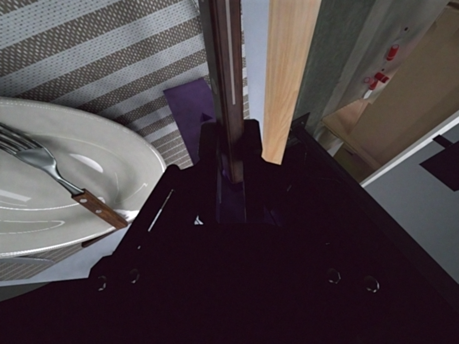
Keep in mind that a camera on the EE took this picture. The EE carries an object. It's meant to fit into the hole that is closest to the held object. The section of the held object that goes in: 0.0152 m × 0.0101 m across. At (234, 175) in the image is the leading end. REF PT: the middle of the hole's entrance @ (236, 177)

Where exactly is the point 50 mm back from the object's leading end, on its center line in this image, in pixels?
(228, 105)
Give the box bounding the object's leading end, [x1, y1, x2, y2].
[225, 167, 243, 185]
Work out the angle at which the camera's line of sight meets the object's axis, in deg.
36.7 degrees
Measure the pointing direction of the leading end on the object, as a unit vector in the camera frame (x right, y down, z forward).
[0.07, 0.61, 0.79]
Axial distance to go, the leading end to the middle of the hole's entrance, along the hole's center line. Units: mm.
2.5 mm
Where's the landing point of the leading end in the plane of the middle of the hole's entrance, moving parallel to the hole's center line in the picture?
(234, 177)
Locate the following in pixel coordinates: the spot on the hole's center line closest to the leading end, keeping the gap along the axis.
(236, 175)
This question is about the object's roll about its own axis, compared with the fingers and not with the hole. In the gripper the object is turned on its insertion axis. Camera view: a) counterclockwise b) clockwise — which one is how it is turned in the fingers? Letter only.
a
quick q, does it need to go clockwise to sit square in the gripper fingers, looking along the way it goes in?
yes
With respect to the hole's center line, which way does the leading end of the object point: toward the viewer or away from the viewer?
Toward
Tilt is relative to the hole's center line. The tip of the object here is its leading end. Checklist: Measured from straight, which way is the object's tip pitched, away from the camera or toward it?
The tip is pitched 8.5° toward the camera.
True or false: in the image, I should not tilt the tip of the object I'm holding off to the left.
False
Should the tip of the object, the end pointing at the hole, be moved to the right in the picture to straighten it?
No
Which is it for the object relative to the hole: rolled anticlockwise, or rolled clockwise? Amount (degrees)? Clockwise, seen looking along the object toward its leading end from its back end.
Clockwise, 0.1 degrees
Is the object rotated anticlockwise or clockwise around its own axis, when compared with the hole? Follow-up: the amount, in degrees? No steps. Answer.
Clockwise, 0.1 degrees
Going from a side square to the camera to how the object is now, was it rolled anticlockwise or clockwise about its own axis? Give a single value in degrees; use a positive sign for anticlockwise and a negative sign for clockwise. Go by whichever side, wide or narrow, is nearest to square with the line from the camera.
20.7
